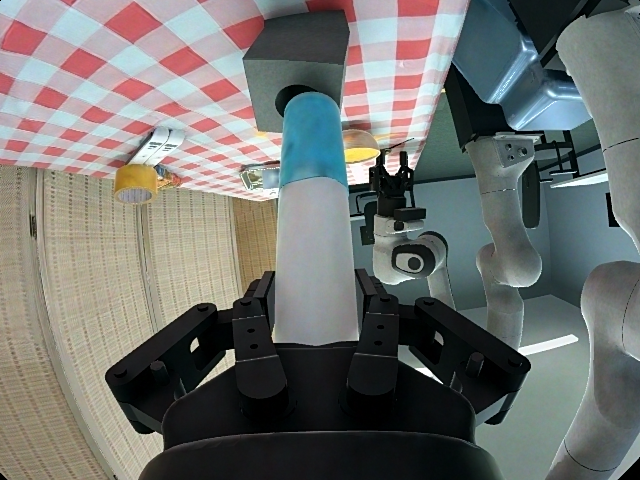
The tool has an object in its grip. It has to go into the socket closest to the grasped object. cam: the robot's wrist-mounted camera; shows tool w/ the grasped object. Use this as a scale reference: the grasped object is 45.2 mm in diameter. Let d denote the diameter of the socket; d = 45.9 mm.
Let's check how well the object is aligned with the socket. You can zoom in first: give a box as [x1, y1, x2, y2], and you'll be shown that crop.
[110, 20, 450, 360]
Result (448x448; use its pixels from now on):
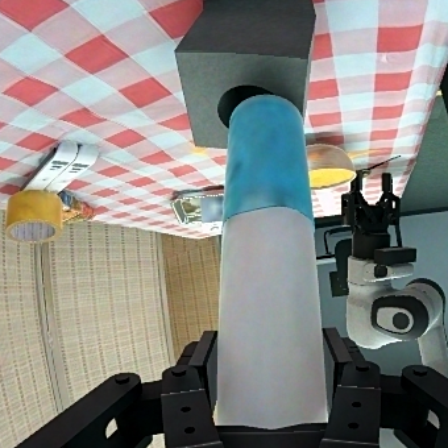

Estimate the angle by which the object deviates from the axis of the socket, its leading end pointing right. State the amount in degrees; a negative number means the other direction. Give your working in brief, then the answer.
Leading end at [265, 120]
50 mm back along its center line: [266, 178]
If it were straight, that would be at [250, 180]
The difference has a component of 15.1 px right
At about 1.85 px/mm, that's 15.1 / 1.85 = 8.2 mm
Its rear end leans asin(8.2 / 50) = 9° that way, so its leading end points left
Final answer: -9

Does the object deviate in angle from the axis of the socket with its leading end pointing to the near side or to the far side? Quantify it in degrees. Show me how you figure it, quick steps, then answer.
Leading end at [265, 120]
50 mm back along its center line: [266, 178]
If it were straight, that would be at [250, 180]
The difference has a component of 5.2 px to the near side
At about 1.12 px/mm, that's 5.2 / 1.12 = 4.6 mm
Its rear end leans asin(4.6 / 50) = 5° that way, so its leading end points to the far side
Final answer: Far side, 5 deg

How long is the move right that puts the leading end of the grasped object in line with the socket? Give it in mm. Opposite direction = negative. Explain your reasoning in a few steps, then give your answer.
Leading end at [265, 120], socket at [252, 113]
Gap along the axis ≈ 6.1 mm
Pushed straight in, it lands at [267, 114]
Its miss has a component of 15.3 px right
Scale that way ≈ 1.57 px/mm
Offset = 15.3 / 1.57 = 9.7 mm
Final answer: -9.7
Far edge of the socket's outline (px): [245, 137]
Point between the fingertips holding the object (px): [270, 354]
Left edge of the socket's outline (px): [216, 105]
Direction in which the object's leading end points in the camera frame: [-0.03, -0.91, 0.41]
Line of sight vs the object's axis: 39 deg
